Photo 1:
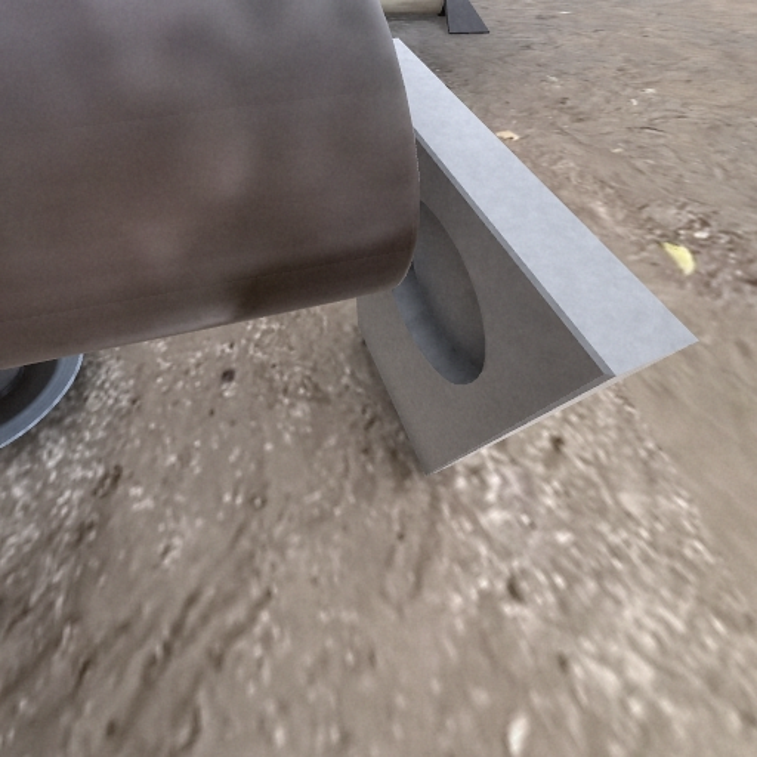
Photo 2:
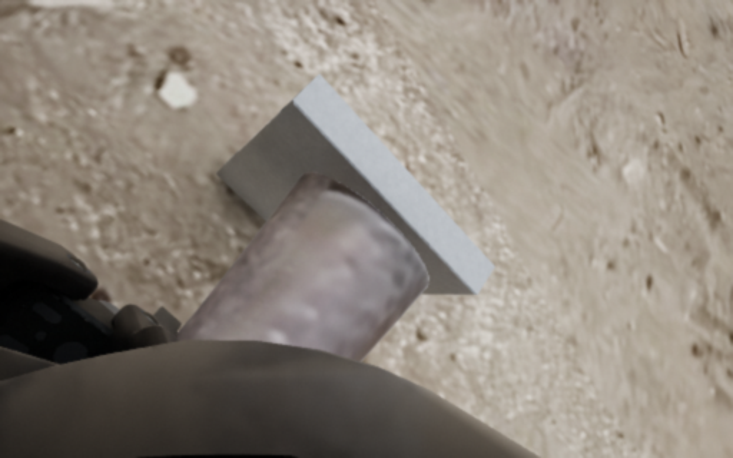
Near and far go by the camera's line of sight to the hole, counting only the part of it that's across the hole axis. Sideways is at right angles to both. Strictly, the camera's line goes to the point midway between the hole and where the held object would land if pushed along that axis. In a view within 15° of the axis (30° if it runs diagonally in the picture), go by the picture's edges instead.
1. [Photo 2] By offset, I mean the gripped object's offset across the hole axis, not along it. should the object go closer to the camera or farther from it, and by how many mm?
farther from the camera, 33.7 mm
